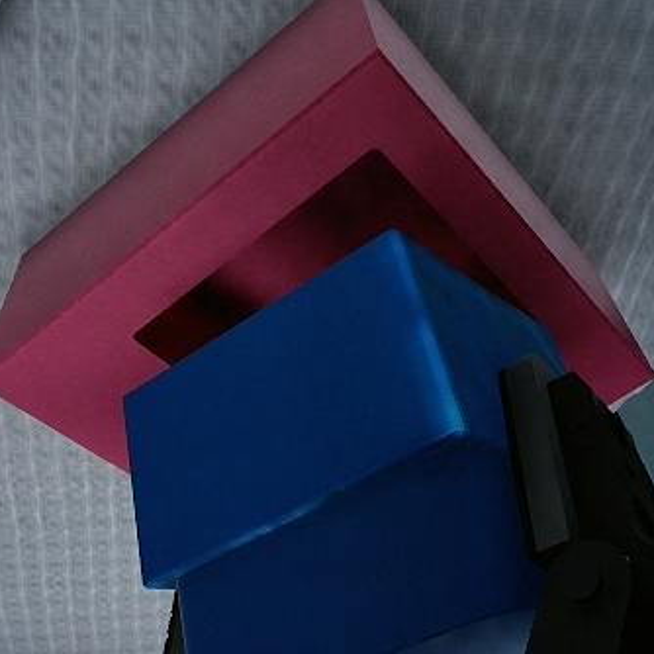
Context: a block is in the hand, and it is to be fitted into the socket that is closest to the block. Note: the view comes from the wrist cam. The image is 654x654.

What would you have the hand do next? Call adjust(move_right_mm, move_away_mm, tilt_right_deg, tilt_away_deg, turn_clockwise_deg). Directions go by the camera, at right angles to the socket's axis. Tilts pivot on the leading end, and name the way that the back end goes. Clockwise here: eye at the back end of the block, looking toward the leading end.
adjust(0.9, 7.3, -6, -22, 1)

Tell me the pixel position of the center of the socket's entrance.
(351, 338)

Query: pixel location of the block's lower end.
(351, 362)

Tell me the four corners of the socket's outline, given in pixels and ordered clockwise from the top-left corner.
(129, 337), (375, 145), (556, 340), (334, 482)

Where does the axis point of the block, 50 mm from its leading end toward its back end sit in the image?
(420, 615)

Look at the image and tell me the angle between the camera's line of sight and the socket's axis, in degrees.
41°

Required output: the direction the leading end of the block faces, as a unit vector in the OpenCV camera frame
[-0.25, -0.82, 0.51]

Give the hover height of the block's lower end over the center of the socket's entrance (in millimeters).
15.9 mm

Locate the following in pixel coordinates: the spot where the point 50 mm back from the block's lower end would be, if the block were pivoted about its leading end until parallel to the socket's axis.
(382, 577)

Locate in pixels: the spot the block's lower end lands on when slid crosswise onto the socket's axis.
(359, 388)

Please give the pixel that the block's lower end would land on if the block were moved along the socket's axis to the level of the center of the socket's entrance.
(344, 314)
